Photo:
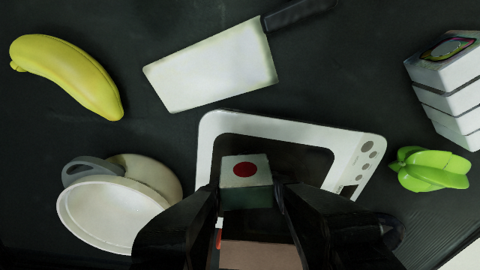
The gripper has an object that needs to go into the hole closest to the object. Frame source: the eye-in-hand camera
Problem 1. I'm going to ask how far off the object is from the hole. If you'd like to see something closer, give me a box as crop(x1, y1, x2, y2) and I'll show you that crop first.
crop(150, 100, 320, 270)
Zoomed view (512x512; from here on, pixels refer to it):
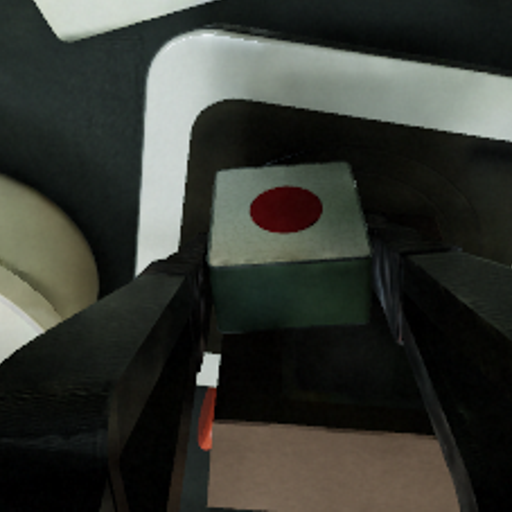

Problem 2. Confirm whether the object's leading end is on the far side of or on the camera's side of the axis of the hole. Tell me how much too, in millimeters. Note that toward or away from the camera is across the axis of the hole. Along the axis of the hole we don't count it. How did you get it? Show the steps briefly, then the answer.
Leading end at (290, 272), hole at (366, 325)
Gap along the axis ≈ 4.3 mm
Pushed straight in, it lands at (288, 283)
Its miss has a component of 21.9 px away from the camera
Scale that way ≈ 2.93 px/mm
Offset = 21.9 / 2.93 = 7.5 mm
Answer: far side, 7.5 mm

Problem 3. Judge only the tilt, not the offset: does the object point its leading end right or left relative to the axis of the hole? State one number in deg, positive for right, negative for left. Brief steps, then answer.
Leading end at (290, 272)
20 mm back along its center line: (286, 213)
If it were straight, that would be at (298, 214)
The difference has a component of 11.8 px left
At about 3.98 px/mm, that's 11.8 / 3.98 = 3.0 mm
Its rear end leans asin(3.0 / 20) = 9° that way, so its leading end points right
Answer: +9

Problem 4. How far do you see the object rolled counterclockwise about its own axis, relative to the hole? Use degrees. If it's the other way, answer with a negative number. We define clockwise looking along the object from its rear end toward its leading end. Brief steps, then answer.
Across its leading end, its midline runs from (220, 276) to (359, 267)
Matched to the hole, that would run from (220, 274) to (360, 270)
So it's rolled about 3° counterclockwise
Answer: +3

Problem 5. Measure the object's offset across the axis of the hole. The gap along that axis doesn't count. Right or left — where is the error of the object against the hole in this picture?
Left

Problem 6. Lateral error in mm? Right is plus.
-22.0 mm

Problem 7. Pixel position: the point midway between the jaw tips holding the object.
(287, 236)

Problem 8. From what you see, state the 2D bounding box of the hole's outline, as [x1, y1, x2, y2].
[291, 263, 460, 402]

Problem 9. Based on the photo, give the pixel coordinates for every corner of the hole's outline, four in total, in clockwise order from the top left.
(291, 263), (425, 274), (460, 402), (292, 389)

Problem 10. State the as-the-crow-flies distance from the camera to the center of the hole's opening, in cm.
16.0 cm

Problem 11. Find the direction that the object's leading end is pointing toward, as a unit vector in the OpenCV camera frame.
[0.06, 0.87, 0.48]

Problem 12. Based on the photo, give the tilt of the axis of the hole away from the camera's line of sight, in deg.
42 degrees
